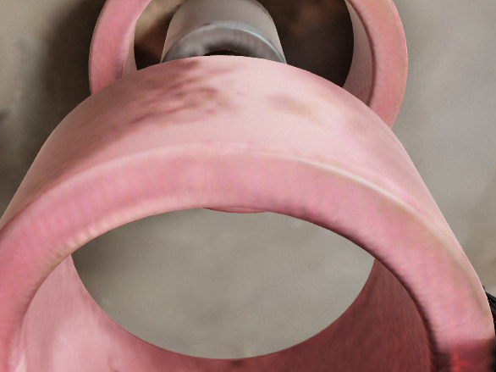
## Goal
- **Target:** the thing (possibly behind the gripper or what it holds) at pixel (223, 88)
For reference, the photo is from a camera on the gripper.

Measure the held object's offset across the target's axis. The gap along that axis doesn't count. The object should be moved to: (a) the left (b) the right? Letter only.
b
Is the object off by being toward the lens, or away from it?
Away from the lens, 16.3 mm.
